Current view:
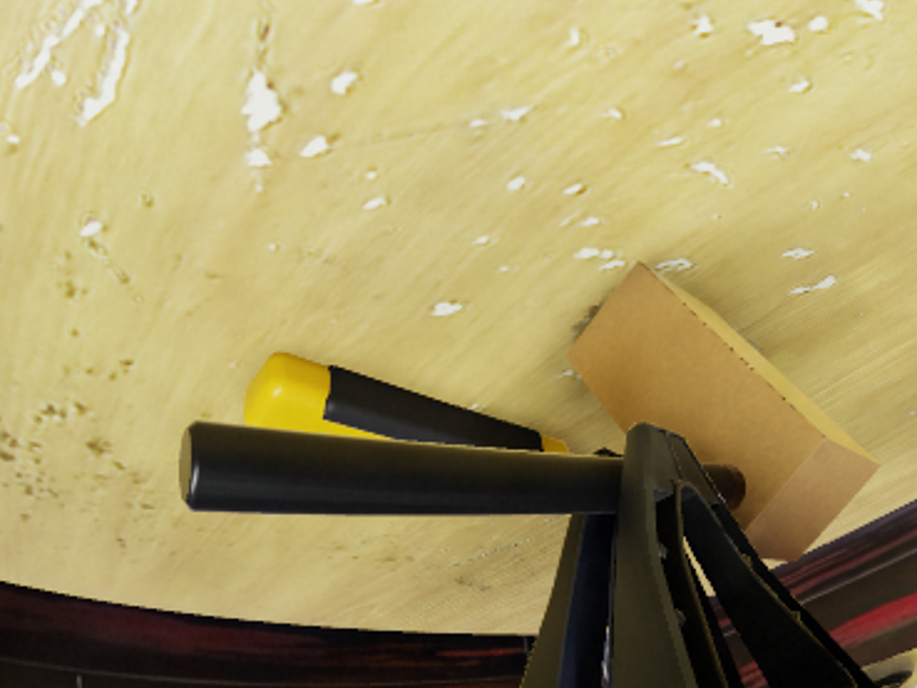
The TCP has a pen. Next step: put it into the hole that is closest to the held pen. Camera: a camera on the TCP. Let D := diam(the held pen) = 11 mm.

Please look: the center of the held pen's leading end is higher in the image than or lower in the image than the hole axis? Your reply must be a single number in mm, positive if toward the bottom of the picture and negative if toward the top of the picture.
-0.5
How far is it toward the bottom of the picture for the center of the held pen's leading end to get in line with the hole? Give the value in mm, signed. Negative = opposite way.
0.5
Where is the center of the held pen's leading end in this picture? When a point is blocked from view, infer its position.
[718, 486]
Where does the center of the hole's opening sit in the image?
[723, 489]
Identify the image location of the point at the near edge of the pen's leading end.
[737, 490]
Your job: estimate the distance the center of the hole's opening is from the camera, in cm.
16.6 cm
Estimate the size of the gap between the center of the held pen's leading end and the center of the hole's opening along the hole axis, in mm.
3.6 mm
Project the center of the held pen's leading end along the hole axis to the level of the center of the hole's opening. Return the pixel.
[726, 488]
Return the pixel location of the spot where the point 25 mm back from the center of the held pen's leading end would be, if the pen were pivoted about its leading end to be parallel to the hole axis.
[657, 469]
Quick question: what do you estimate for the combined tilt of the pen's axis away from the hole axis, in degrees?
8.0°
